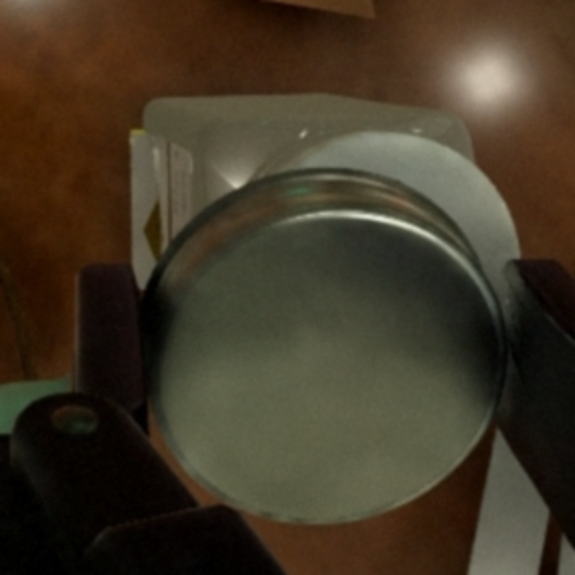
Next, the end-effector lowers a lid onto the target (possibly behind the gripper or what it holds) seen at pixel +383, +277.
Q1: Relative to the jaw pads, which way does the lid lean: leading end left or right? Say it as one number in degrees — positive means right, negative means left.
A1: 0
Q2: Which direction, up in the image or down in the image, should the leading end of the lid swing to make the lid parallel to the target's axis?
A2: down
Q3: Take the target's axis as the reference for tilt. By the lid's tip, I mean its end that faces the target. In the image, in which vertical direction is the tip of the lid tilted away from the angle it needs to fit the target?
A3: Up
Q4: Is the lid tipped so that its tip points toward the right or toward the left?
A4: Its tip points toward the right.
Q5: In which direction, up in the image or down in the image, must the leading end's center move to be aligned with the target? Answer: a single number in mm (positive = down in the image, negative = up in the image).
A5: -4.9
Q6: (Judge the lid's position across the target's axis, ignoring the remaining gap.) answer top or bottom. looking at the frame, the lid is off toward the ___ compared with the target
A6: bottom
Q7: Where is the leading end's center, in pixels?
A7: (312, 332)
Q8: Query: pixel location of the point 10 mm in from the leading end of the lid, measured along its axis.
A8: (326, 370)
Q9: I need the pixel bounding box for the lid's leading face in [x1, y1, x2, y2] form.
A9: [136, 166, 489, 483]
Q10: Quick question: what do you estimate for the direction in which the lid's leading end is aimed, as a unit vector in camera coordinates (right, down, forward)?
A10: [-0.01, -0.36, 0.93]
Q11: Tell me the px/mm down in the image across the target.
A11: 7.3
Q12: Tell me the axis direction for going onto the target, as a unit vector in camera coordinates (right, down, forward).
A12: [-0.08, -0.13, 0.99]
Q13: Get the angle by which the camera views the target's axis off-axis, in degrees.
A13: 20°
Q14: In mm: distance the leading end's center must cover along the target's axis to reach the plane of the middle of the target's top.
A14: 11.3 mm
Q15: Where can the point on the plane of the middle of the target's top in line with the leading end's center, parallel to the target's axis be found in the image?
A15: (290, 314)
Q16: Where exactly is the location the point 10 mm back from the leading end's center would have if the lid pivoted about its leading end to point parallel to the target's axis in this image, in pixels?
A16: (333, 351)
